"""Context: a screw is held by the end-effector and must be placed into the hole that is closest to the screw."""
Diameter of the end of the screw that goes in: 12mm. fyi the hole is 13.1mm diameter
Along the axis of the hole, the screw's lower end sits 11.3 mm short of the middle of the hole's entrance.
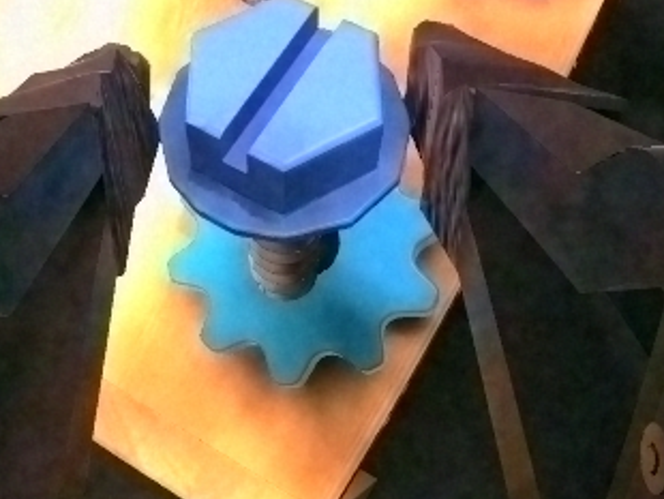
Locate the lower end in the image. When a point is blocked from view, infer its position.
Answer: [286, 274]

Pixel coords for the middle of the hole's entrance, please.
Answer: [304, 243]

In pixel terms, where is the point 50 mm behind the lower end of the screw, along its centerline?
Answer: [288, 117]

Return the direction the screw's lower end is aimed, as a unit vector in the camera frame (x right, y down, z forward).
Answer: [0.03, 0.55, 0.83]

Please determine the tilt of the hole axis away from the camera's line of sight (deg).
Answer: 13.3°

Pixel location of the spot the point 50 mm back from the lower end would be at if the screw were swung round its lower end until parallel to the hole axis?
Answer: [224, 213]

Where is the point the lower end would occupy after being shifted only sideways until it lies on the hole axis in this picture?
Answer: [296, 231]

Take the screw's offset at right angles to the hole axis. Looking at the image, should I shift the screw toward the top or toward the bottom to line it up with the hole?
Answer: Shift it toward the top of the image.

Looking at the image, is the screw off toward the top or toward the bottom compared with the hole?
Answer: It's off toward the bottom of the image.

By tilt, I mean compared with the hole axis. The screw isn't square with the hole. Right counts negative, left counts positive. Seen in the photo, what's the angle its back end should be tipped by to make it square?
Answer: 9.2°

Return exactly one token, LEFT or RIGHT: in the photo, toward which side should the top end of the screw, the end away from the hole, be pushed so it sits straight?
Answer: LEFT

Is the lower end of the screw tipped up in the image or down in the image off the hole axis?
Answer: Down

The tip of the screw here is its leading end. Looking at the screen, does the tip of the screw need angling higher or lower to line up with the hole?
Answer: Higher

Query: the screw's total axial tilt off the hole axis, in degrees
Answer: 17.9°
